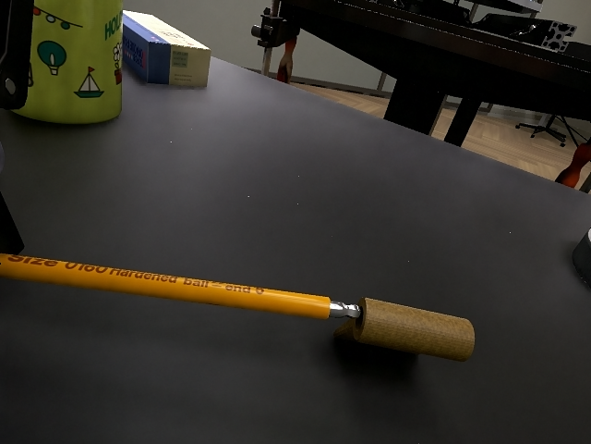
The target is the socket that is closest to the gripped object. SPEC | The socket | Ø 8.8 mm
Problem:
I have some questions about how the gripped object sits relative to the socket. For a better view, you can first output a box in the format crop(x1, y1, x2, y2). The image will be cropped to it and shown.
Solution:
crop(280, 250, 400, 370)
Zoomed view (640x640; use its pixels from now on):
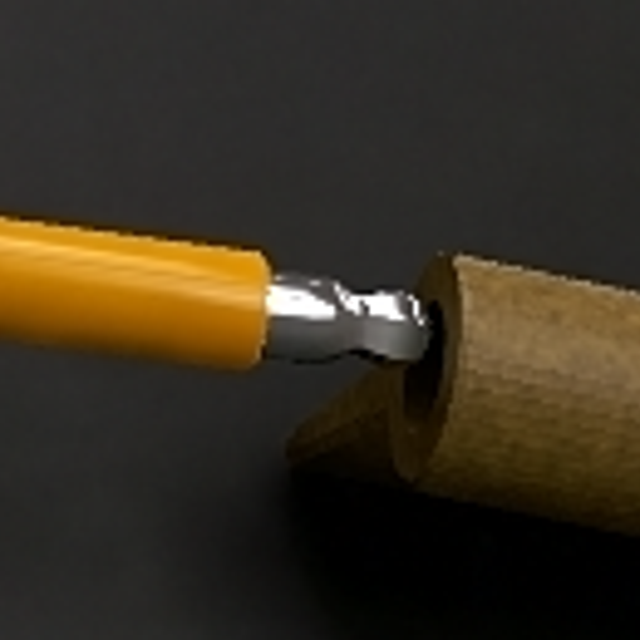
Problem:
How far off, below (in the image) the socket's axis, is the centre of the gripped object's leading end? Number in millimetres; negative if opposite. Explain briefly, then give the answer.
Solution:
Leading end at [423, 333], socket at [424, 365]
Gap along the axis ≈ 1.0 mm
Pushed straight in, it lands at [438, 337]
Its miss has a component of 31.0 px toward the top of the picture
Scale that way ≈ 15.36 px/mm
Offset = 31.0 / 15.36 = 2.0 mm
Final answer: -2.0
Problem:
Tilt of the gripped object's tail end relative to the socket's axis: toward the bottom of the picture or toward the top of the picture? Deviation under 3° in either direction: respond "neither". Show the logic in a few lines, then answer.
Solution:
Leading end at [423, 333]
20 mm back along its center line: [125, 295]
If it were straight, that would be at [128, 272]
The difference has a component of 23.3 px toward the bottom of the picture
At about 15.64 px/mm, that's 23.3 / 15.64 = 1.5 mm
Its tail end leans asin(1.5 / 20) = 4° that way, so its leading end points toward the top of the picture
Final answer: down
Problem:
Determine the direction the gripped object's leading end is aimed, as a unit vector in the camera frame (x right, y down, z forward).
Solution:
[0.98, 0.15, 0.09]
